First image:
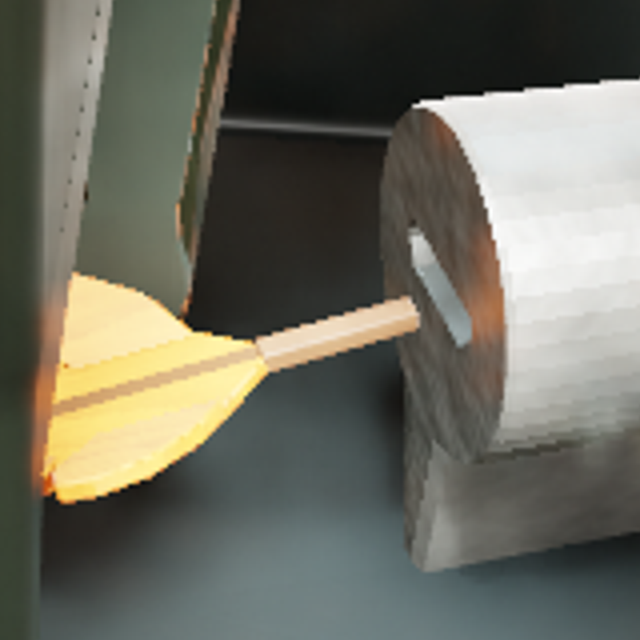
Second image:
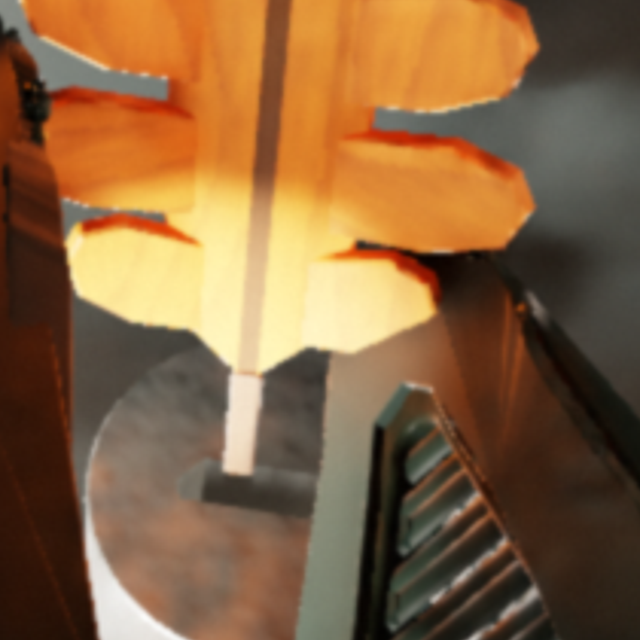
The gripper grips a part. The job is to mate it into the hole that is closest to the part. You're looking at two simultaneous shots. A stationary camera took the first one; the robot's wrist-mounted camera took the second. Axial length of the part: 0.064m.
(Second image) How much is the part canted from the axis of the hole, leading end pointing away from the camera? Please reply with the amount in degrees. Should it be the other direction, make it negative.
-9
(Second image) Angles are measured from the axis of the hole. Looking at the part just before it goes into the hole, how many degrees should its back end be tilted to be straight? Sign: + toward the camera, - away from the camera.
+9°
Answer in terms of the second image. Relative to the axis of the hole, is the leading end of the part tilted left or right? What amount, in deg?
Right, 1°
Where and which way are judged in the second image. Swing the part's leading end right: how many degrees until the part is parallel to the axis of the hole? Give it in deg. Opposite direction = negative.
-1
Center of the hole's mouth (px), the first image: [438, 287]
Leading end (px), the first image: [414, 312]
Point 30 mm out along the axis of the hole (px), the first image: [66, 339]
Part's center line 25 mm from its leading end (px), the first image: [107, 400]
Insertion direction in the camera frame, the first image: [0.91, -0.17, 0.37]
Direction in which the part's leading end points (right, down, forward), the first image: [0.91, -0.29, 0.28]
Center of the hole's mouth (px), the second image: [266, 489]
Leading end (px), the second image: [239, 465]
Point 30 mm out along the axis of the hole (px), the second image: [293, 299]
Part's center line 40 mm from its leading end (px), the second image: [270, 118]
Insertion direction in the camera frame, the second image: [-0.06, 0.60, 0.80]
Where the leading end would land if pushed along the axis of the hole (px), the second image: [237, 482]
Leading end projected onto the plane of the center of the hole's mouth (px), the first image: [448, 307]
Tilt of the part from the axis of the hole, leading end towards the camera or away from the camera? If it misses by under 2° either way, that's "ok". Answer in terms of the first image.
Towards
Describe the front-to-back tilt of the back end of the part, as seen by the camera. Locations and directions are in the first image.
Leaning away from the camera
